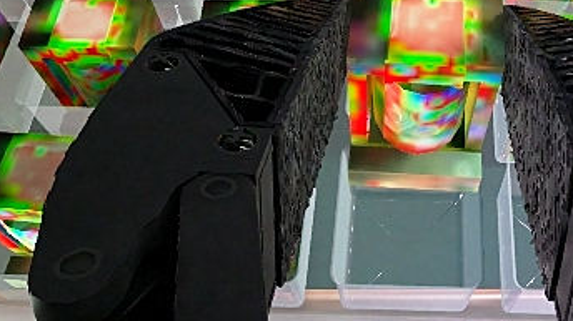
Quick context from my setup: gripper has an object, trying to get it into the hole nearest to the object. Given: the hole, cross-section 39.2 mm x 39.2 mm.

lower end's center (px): [415, 133]
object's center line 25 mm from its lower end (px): [420, 87]
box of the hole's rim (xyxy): [329, 142, 484, 289]
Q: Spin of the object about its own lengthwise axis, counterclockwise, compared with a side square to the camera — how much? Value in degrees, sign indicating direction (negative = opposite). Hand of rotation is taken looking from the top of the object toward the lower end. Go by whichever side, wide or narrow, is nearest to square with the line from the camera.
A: 3
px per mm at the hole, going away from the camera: 3.5
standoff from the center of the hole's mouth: 18.5 mm
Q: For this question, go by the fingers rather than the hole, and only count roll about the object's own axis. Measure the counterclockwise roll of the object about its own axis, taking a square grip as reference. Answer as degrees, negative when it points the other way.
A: 0
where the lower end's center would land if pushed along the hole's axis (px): [412, 162]
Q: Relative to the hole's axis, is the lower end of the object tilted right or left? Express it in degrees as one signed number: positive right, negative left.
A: 0
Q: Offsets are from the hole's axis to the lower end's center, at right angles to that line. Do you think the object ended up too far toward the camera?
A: No
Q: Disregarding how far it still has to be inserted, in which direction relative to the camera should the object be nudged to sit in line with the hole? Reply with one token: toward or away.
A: toward
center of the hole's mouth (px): [409, 211]
